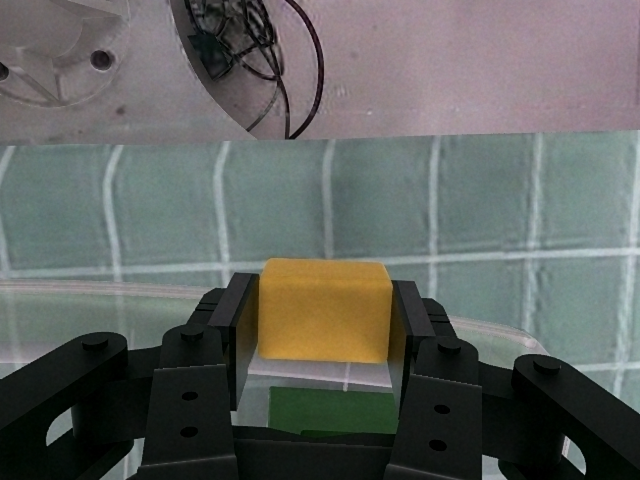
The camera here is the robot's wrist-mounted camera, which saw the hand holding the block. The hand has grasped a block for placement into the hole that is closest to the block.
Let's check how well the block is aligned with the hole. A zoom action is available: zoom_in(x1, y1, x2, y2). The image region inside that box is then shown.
zoom_in(160, 120, 520, 480)
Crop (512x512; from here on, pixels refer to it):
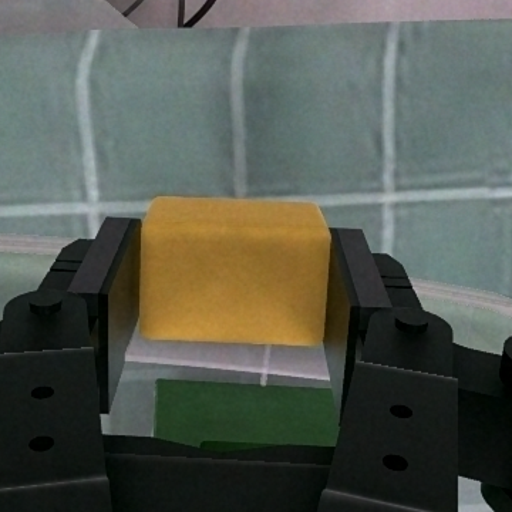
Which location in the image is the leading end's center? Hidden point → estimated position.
(231,322)
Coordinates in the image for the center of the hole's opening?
(287,473)
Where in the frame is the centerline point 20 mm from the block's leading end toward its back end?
(235,229)
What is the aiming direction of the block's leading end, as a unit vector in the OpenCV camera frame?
[-0.04, 0.98, 0.20]
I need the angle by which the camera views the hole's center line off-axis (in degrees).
58 degrees
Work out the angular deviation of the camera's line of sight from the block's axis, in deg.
67 degrees
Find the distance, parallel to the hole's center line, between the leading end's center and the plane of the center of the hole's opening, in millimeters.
33 mm
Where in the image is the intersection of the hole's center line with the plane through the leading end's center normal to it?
(304,330)
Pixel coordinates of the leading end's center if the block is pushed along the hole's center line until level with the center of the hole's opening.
(216,465)
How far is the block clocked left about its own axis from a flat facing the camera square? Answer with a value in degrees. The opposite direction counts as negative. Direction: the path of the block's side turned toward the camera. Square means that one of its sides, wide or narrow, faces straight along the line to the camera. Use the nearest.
-1
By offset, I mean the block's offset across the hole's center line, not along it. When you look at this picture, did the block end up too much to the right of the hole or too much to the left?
left
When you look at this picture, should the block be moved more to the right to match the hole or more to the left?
right
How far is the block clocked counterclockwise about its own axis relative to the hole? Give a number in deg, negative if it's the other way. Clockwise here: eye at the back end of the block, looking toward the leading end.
-4
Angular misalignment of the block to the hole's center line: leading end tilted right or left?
right
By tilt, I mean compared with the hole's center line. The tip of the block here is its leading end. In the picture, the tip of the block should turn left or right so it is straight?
left
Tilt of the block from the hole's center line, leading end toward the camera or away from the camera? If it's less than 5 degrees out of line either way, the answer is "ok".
ok
